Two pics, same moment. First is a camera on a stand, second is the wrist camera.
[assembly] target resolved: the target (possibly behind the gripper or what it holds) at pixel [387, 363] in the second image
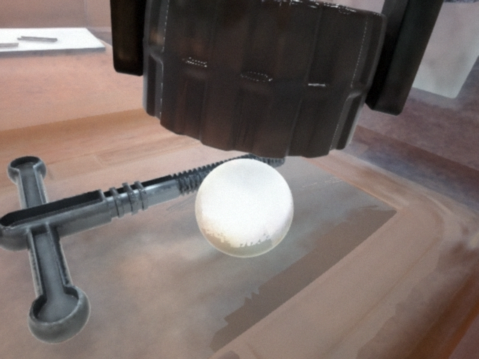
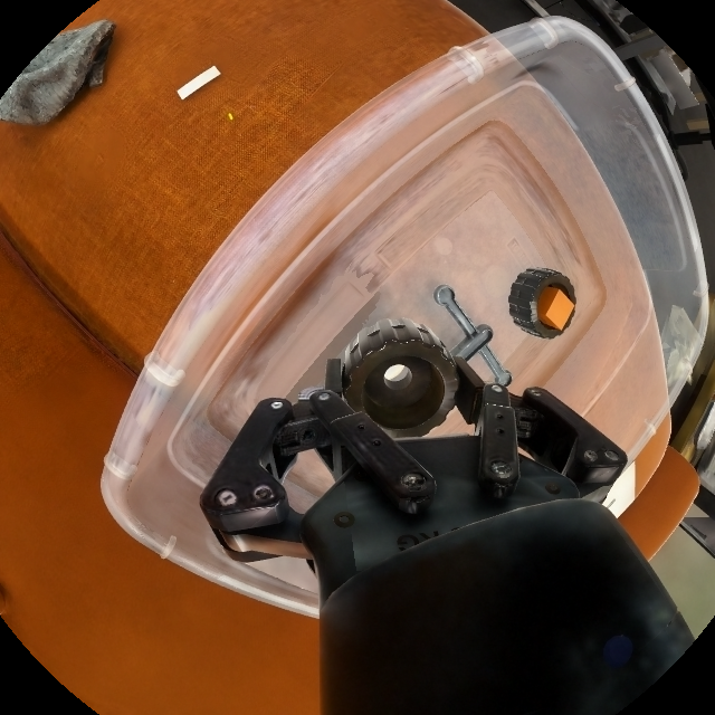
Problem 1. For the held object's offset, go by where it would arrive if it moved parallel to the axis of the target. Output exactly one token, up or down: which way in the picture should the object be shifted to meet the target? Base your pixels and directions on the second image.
down
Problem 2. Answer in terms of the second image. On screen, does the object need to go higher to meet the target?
No
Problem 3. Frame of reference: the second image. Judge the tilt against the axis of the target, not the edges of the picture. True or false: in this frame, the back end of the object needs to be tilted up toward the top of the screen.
True
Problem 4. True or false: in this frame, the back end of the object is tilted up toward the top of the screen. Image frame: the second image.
False
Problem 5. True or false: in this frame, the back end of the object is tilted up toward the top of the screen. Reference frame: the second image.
False
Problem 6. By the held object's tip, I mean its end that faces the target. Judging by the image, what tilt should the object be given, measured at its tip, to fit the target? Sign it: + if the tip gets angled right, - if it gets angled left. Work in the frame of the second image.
-8.4°
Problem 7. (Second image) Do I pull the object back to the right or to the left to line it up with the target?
right
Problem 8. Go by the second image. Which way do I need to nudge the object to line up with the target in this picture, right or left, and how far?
Right, 1 mm
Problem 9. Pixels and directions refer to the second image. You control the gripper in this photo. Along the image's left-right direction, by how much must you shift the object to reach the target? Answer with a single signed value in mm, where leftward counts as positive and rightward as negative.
-1 mm
